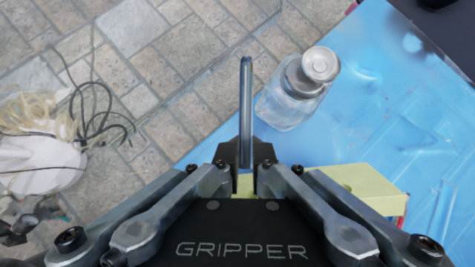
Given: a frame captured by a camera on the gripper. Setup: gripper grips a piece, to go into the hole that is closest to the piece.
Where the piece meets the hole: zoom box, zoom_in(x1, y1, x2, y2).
zoom_in(190, 110, 300, 220)
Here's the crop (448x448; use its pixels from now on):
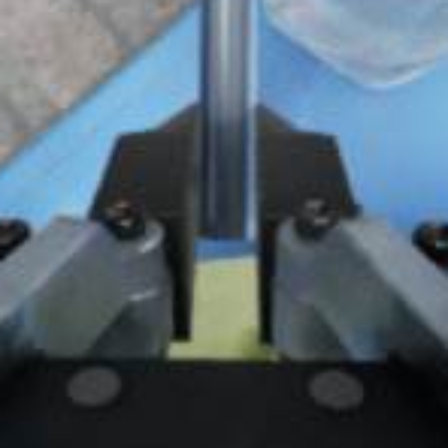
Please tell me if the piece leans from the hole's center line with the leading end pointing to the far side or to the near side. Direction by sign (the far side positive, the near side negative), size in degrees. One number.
-22
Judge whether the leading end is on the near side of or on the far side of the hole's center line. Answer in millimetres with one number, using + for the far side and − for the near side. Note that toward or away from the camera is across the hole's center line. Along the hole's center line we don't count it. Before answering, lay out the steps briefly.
Leading end at [226, 236], hole at [244, 348]
Gap along the axis ≈ 27.2 mm
Pushed straight in, it lands at [245, 348]
Its miss has a component of 0.5 px to the near side
Scale that way ≈ 3.09 px/mm
Offset = 0.5 / 3.09 = 0.2 mm
=> -0.2
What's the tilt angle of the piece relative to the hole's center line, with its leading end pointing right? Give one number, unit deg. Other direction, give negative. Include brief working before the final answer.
Leading end at [226, 236]
30 mm back along its center line: [227, 86]
If it were straight, that would be at [202, 95]
The difference has a component of 27.4 px right
At about 5.2 px/mm, that's 27.4 / 5.2 = 5.3 mm
Its rear end leans asin(5.3 / 30) = 10° that way, so its leading end points left
=> -10
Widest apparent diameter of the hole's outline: 66 px
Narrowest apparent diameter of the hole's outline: 43 px
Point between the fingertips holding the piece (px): [228, 110]
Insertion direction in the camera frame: [0.16, 0.93, 0.32]
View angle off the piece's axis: 82°
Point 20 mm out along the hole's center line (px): [230, 267]
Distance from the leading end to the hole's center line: 0.3 mm
